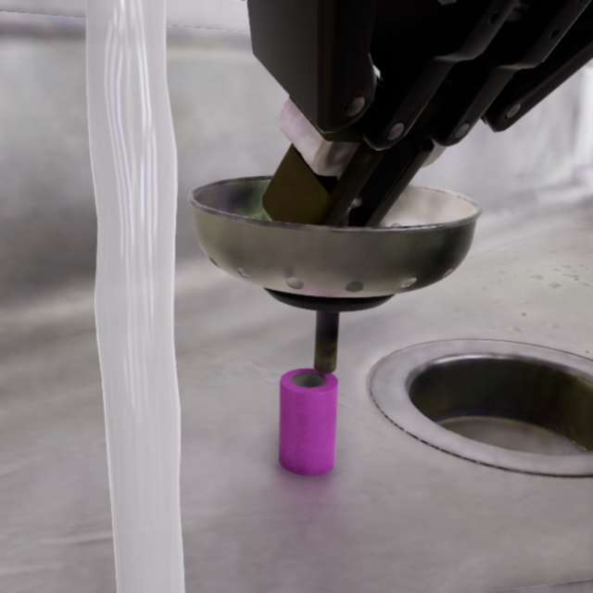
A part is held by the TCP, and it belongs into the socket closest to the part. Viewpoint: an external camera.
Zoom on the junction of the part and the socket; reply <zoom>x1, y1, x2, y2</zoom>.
<zoom>250, 270, 420, 440</zoom>
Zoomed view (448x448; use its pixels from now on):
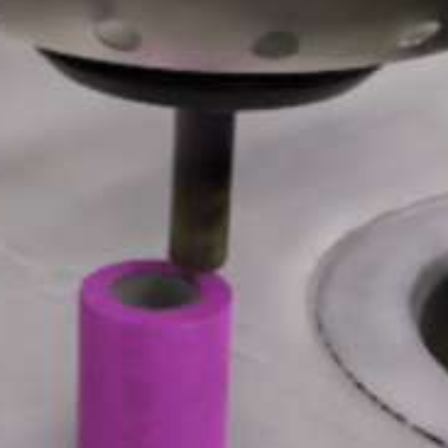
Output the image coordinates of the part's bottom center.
(197, 265)
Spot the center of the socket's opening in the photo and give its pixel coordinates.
(156, 290)
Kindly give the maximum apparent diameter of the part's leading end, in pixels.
60 px
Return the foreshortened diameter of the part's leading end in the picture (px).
25 px
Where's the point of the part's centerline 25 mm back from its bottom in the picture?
(208, 55)
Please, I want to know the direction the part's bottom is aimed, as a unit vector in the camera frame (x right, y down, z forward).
[-0.03, 0.95, 0.32]
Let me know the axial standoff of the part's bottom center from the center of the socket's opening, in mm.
1 mm
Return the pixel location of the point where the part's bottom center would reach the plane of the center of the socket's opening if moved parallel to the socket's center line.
(196, 274)
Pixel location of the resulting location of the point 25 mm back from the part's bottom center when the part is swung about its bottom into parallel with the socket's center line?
(205, 54)
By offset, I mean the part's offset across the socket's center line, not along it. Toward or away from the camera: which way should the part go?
Toward the camera
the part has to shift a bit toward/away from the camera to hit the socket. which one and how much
toward, 5 mm
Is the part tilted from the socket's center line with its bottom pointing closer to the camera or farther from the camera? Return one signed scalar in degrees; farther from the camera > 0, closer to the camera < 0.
+0.3
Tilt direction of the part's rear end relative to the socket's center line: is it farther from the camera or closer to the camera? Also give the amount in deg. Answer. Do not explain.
closer, 0.3°
